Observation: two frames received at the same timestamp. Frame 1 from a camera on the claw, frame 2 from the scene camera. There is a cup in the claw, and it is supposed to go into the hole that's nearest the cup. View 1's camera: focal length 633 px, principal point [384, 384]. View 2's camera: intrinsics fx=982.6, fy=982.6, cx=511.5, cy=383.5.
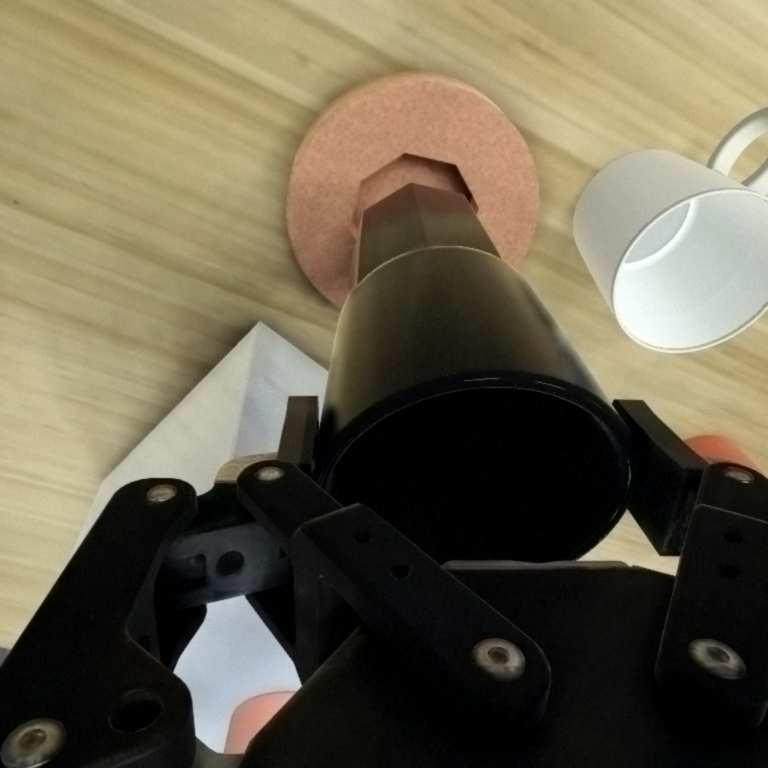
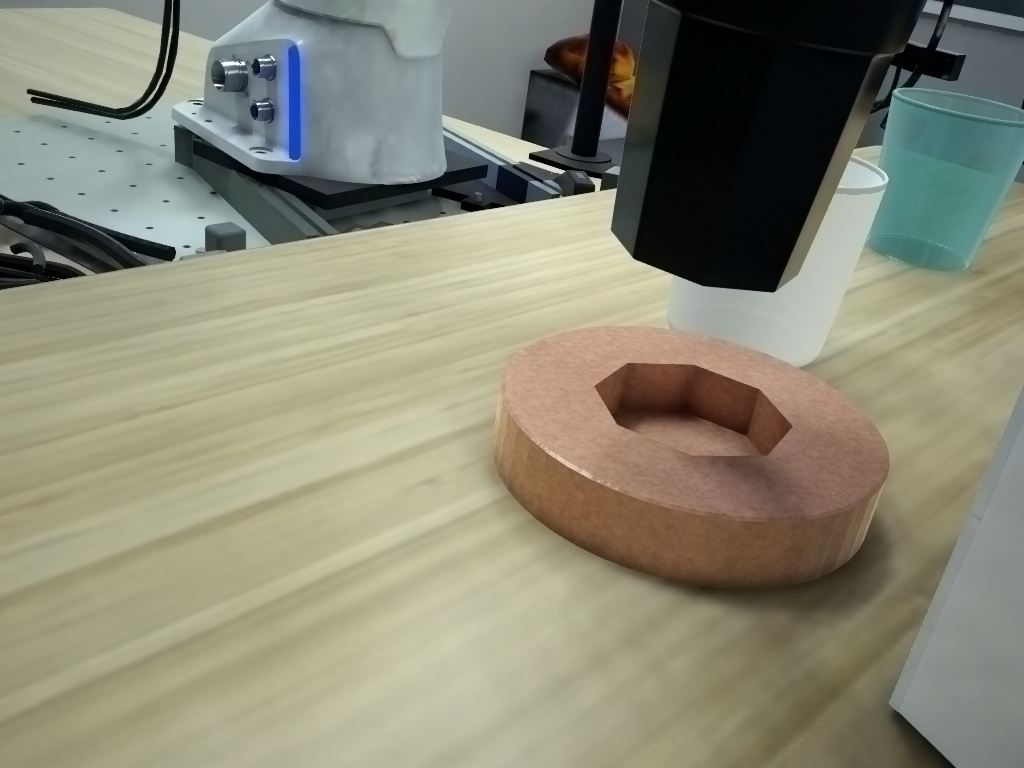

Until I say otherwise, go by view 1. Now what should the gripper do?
Tilt the cup's rear end 3° to the near side, pivoting on its leading end. Move the cup 7.8 mm to the far side. Then guide it straight in.
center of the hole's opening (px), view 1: [413, 219]
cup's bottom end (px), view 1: [418, 247]
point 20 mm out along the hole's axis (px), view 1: [418, 236]
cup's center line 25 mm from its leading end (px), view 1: [425, 278]
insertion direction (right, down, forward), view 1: [-0.06, -0.59, 0.81]
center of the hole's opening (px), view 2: [692, 405]
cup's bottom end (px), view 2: [703, 253]
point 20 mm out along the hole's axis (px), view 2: [707, 347]
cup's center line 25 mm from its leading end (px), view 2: [728, 167]
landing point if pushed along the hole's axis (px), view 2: [667, 403]
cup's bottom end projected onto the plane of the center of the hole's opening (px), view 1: [407, 203]
